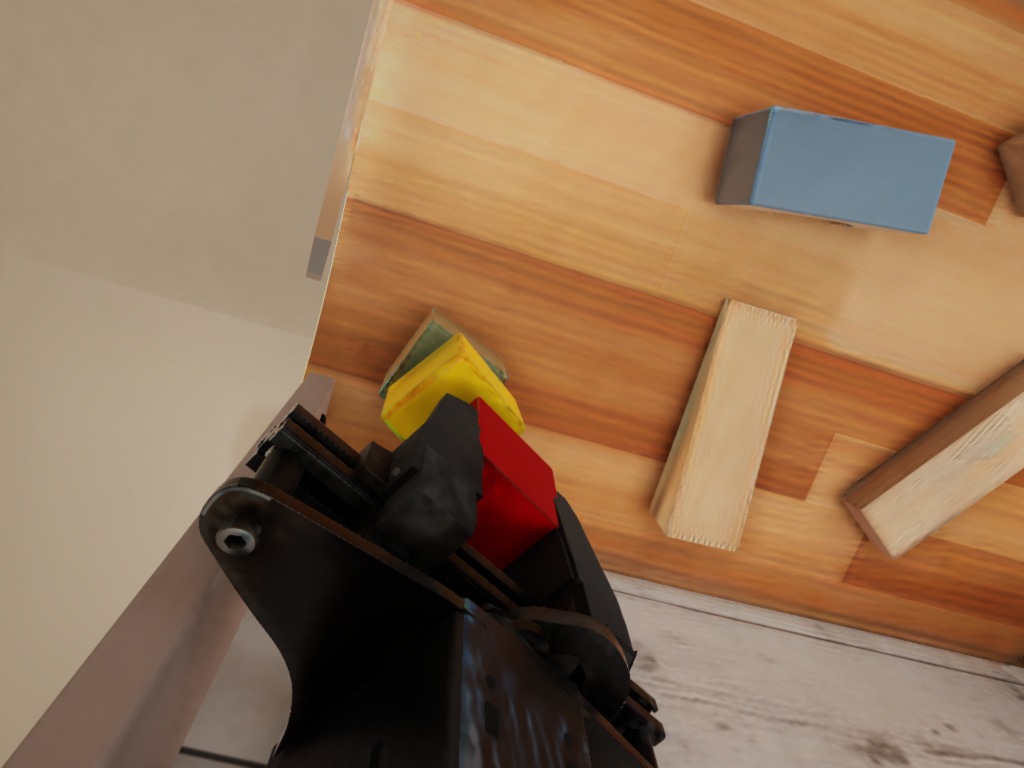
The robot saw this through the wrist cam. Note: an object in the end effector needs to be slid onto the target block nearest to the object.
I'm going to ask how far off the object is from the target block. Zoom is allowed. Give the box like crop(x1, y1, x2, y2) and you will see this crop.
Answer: crop(320, 220, 690, 590)
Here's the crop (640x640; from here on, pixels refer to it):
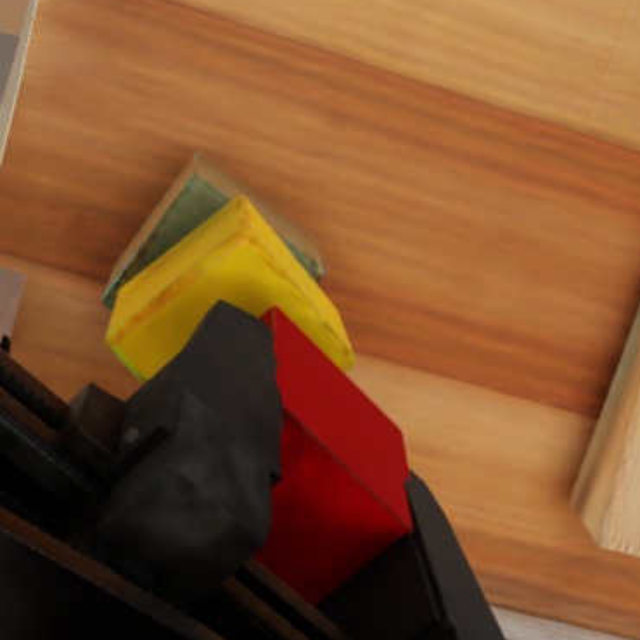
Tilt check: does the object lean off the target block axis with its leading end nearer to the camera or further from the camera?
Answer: Nearer
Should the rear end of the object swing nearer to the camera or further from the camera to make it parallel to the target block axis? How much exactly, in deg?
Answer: Nearer, 7°
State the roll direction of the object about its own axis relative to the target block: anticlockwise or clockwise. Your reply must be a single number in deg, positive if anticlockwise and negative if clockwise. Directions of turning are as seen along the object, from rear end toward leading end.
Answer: 5
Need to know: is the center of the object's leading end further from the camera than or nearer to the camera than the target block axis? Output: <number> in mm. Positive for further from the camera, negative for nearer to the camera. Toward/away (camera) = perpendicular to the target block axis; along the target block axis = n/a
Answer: 9.3
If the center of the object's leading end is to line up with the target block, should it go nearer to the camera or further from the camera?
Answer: Nearer
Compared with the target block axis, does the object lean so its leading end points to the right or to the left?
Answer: Right
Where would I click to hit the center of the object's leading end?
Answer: (271, 422)
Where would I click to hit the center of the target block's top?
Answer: (232, 353)
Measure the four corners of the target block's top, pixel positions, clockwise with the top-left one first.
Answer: (100, 341), (247, 226), (360, 364), (218, 472)
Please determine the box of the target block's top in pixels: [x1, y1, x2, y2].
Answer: [100, 226, 360, 472]
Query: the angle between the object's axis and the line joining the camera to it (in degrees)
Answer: 30°
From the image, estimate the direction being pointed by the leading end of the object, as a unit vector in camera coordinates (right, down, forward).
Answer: [-0.03, -0.38, 0.92]
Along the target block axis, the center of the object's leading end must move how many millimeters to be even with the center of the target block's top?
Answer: 7.5 mm
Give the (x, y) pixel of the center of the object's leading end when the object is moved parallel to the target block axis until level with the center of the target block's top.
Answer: (269, 404)
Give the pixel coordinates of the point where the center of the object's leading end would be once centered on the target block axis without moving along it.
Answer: (233, 369)
